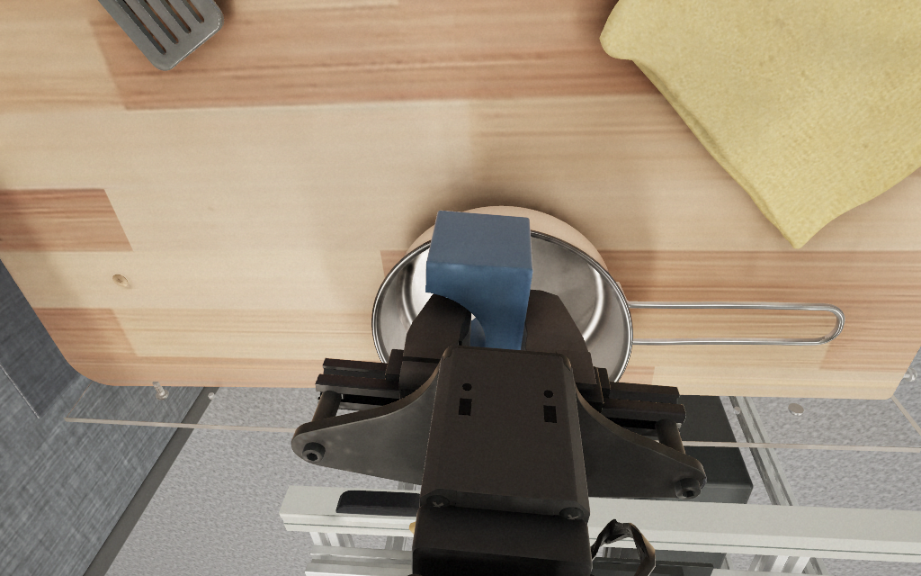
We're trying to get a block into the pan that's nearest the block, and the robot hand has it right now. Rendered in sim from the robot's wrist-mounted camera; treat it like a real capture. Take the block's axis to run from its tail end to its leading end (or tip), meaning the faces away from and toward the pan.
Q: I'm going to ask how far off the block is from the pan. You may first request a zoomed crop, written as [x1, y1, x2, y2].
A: [160, 0, 710, 550]
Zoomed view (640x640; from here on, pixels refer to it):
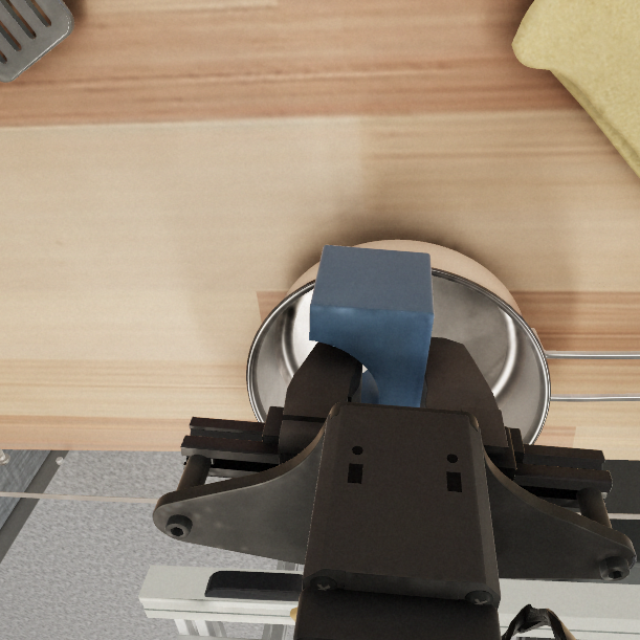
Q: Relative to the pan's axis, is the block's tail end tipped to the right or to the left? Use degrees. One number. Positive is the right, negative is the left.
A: 1
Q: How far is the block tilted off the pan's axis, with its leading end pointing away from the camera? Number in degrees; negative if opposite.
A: -1
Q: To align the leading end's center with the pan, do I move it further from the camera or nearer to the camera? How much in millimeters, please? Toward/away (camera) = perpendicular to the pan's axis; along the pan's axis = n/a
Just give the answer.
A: Further, 24.8 mm
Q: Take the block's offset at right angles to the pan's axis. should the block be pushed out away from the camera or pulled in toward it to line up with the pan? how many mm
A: pushed out away from the camera, 24.8 mm
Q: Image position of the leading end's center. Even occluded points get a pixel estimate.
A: (369, 336)
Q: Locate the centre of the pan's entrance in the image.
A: (395, 396)
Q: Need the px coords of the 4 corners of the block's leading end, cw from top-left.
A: (322, 243), (431, 252), (408, 413), (318, 406)
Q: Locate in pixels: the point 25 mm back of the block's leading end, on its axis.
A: (365, 391)
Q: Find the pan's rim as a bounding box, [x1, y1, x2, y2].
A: [254, 271, 542, 493]
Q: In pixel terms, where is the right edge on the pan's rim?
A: (541, 409)
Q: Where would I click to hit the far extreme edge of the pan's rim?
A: (385, 493)
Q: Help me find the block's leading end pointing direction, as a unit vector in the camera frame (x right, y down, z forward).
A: [0.07, -0.60, 0.80]
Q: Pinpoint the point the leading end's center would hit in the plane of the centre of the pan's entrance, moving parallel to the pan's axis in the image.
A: (370, 333)
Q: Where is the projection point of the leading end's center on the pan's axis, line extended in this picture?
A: (395, 400)
